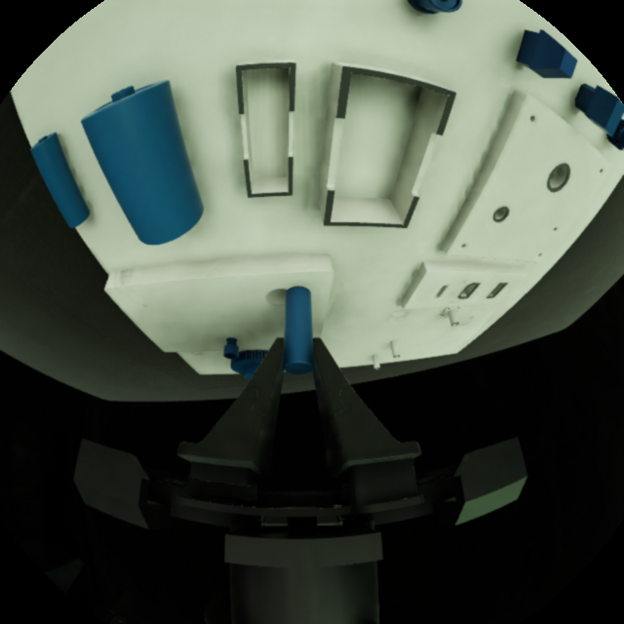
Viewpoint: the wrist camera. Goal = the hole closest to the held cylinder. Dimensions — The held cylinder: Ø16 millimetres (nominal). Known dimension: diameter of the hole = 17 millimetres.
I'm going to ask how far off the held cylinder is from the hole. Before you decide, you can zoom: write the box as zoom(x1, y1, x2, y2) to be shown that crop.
zoom(240, 240, 370, 370)
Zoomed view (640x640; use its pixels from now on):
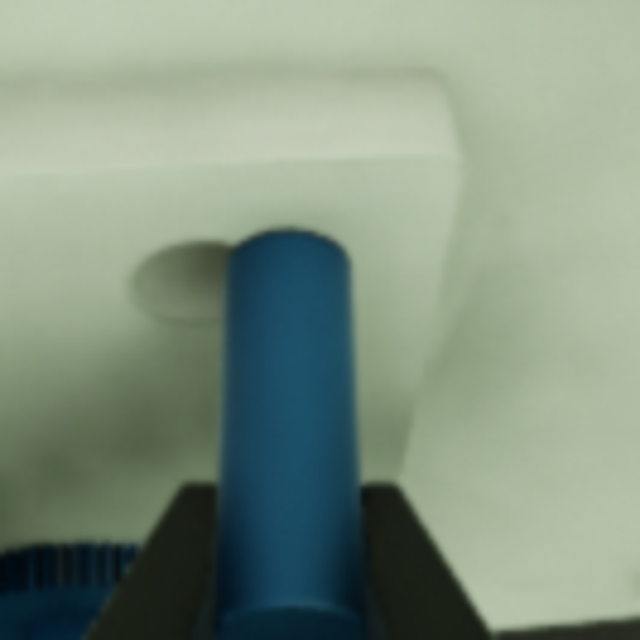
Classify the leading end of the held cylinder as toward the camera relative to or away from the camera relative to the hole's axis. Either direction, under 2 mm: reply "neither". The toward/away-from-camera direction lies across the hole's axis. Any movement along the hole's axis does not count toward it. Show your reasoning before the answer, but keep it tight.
Leading end at (288, 267), hole at (201, 282)
Gap along the axis ≈ 1.3 mm
Pushed straight in, it lands at (287, 259)
Its miss has a component of 17.6 px toward the camera
Scale that way ≈ 4.53 px/mm
Offset = 17.6 / 4.53 = 3.9 mm
Final answer: toward
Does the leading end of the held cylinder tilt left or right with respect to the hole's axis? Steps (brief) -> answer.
Leading end at (288, 267)
30 mm back along its center line: (289, 476)
If it were straight, that would be at (306, 486)
The difference has a component of 17.7 px left
At about 8.94 px/mm, that's 17.7 / 8.94 = 2.0 mm
Its rear end leans asin(2.0 / 30) = 4° that way, so its leading end points right
Final answer: right
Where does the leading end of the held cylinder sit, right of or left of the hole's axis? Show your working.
Leading end at (288, 267), hole at (201, 282)
Gap along the axis ≈ 1.3 mm
Pushed straight in, it lands at (287, 259)
Its miss has a component of 87.0 px right
Scale that way ≈ 7.92 px/mm
Offset = 87.0 / 7.92 = 11.0 mm
Final answer: right
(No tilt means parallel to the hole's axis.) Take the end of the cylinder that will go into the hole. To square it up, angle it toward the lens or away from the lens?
Toward the lens
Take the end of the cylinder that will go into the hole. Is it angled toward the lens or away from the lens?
Away from the lens
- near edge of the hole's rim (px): (197, 242)
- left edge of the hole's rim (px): (134, 286)
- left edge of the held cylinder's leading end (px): (224, 268)
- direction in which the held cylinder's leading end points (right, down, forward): [-0.03, -0.81, 0.59]
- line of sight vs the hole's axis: 56°
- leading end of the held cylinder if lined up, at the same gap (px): (202, 290)
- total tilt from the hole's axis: 6°
